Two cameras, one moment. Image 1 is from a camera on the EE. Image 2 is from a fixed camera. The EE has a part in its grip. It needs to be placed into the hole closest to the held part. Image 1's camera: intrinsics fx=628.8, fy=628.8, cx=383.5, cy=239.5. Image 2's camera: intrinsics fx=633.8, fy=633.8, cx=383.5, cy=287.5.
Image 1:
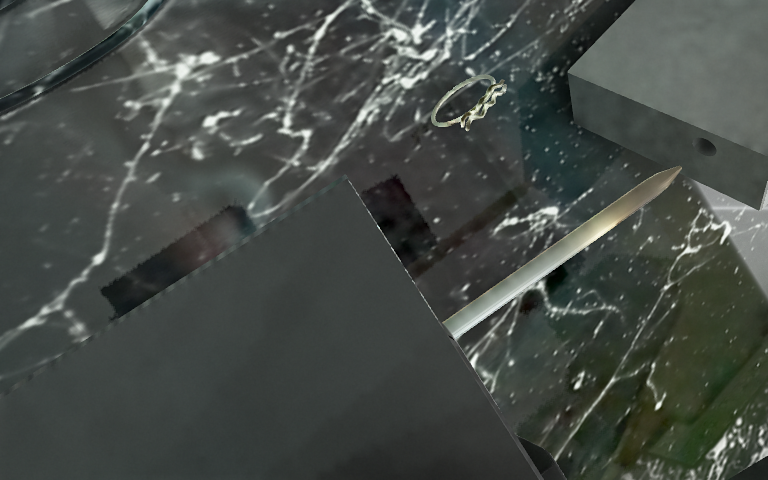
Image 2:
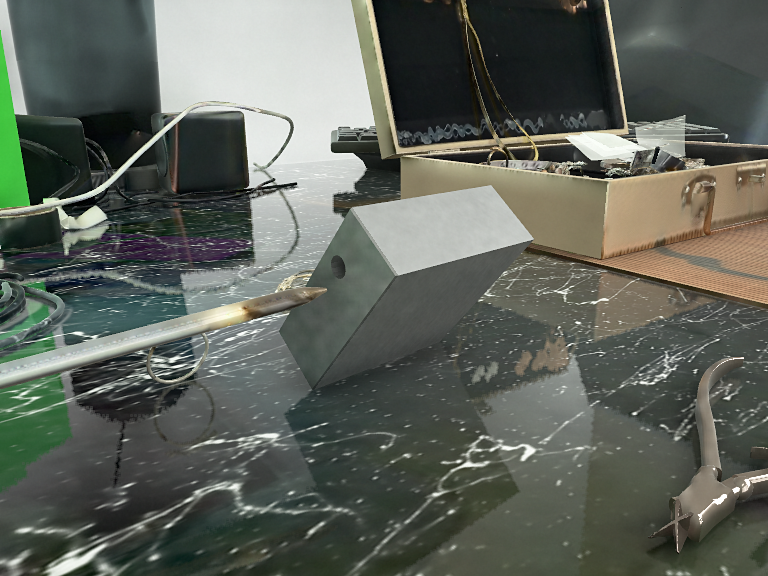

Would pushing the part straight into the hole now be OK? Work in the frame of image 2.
No. Swing the part's rear end 12° to the near side, pivoting on its leading end. Move the part 5.0 mm toward the top of the picture. Then slide it straight in.
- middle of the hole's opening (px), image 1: [704, 147]
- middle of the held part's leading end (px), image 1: [680, 167]
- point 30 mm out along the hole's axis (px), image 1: [628, 232]
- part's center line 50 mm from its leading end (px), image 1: [524, 278]
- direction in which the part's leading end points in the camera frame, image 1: [0.82, -0.55, 0.14]
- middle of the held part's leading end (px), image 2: [326, 289]
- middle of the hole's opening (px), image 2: [338, 267]
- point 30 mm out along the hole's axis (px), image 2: [238, 290]
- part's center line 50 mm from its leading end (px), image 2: [126, 340]
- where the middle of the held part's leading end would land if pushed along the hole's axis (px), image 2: [342, 285]
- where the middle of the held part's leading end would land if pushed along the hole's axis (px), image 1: [693, 153]

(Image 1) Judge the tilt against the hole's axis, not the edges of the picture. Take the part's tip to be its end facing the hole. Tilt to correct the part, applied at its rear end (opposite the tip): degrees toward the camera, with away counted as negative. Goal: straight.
-2°

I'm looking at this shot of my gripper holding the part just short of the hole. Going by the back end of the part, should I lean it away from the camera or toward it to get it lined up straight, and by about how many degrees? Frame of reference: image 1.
Away from the camera, 2°
